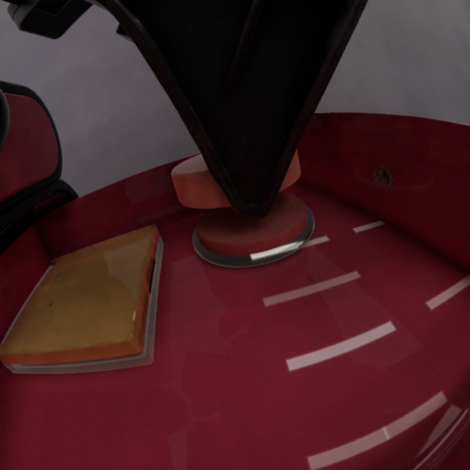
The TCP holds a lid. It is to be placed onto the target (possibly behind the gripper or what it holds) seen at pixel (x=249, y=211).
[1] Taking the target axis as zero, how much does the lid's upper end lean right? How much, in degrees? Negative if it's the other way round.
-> -1
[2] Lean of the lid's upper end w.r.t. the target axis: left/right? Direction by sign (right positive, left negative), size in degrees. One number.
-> -1
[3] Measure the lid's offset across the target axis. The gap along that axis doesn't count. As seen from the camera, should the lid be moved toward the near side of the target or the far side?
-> near
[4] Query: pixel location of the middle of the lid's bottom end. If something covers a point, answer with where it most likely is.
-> (238, 181)
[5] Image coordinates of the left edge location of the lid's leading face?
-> (180, 196)
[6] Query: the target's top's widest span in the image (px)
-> 113
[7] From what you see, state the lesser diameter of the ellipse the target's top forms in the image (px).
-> 47
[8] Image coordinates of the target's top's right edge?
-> (303, 200)
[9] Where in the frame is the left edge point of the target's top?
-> (195, 223)
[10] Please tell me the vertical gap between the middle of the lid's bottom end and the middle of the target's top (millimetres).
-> 11.5
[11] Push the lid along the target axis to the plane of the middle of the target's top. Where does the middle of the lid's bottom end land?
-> (243, 204)
